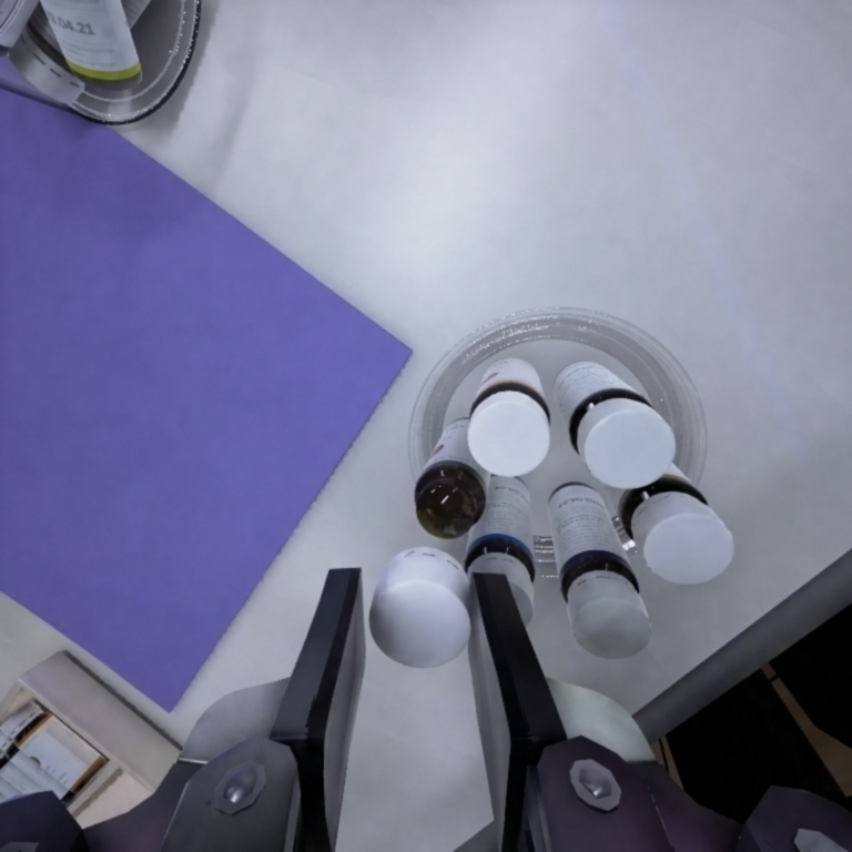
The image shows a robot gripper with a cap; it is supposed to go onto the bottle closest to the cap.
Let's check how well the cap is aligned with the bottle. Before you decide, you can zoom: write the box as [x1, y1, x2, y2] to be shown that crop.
[340, 430, 550, 640]
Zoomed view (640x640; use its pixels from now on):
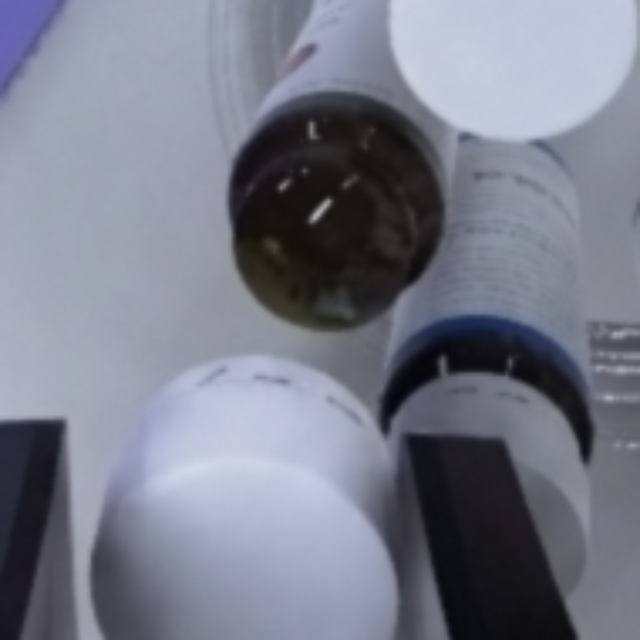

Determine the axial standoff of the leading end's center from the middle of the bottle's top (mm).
31.4 mm

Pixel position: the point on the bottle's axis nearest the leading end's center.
(255, 452)

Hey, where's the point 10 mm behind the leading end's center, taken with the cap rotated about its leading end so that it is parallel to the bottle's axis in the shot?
(228, 567)

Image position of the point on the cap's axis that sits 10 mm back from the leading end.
(247, 563)

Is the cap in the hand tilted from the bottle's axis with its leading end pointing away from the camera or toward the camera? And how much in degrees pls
away, 4.8°

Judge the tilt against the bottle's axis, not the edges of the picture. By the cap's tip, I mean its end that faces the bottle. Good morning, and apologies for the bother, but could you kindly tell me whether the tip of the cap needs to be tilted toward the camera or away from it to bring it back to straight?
Toward

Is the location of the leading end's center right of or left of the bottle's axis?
right

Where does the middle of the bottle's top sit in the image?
(319, 252)

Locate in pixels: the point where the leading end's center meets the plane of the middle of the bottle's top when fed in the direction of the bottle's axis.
(321, 269)

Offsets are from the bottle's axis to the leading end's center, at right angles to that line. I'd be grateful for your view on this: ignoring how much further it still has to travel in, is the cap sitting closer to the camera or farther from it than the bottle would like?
farther

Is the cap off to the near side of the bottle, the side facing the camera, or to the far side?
far

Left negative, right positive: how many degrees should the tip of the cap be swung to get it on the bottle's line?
6.7°

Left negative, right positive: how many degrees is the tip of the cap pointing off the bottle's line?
-6.7°

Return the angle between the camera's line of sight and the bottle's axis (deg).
30.4°

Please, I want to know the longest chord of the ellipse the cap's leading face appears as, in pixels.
265 px

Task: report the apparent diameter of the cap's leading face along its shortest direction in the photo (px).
230 px

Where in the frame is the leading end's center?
(257, 473)
